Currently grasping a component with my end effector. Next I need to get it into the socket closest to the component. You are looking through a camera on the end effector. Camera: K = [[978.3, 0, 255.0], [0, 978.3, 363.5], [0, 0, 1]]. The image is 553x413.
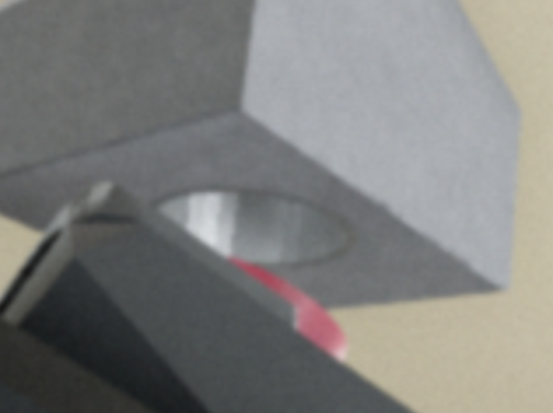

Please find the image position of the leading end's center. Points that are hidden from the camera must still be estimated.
(256, 306)
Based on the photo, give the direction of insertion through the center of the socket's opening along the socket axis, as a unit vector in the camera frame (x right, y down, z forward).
[0.12, -0.97, 0.22]
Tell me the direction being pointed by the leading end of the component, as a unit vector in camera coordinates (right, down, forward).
[0.46, -0.84, 0.28]
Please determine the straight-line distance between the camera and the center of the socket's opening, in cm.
18.3 cm
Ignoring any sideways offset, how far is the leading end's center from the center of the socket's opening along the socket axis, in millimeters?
17.6 mm
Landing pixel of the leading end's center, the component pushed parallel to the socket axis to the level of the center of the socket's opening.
(268, 209)
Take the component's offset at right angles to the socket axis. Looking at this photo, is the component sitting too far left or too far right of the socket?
It's sitting too far right.
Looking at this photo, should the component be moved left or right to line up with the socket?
It should be moved left.
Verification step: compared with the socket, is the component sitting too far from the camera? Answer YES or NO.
NO
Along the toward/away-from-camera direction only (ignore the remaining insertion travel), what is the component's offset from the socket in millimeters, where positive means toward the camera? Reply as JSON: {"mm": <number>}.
{"mm": 11.6}
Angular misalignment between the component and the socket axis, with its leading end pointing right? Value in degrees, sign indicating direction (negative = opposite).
21
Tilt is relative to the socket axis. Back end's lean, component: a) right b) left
b
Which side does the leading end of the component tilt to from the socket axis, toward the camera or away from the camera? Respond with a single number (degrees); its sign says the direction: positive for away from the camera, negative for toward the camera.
4
